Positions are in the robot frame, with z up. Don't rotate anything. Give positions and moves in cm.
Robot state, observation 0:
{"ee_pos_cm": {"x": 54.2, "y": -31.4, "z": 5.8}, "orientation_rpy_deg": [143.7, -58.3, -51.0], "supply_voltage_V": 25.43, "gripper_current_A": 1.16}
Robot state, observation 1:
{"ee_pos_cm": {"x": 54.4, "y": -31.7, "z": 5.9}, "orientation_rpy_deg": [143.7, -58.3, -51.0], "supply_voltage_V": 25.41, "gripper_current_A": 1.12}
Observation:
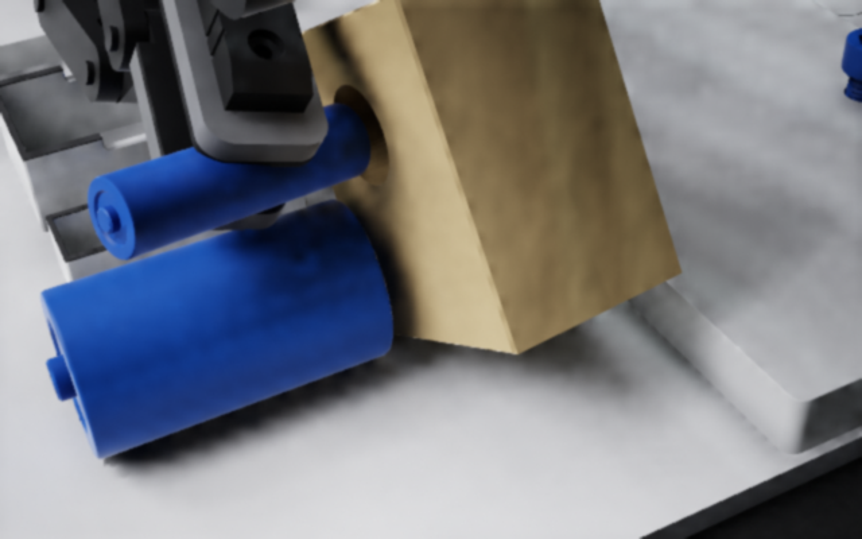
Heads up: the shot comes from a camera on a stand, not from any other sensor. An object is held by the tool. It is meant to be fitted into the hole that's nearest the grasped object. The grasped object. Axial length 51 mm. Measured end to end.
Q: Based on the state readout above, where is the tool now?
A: {"x": 54.4, "y": -31.7, "z": 5.9}
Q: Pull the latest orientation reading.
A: [143.7, -58.3, -51.0]
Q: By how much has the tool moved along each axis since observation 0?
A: {"x": 0.2, "y": -0.3, "z": 0.1}
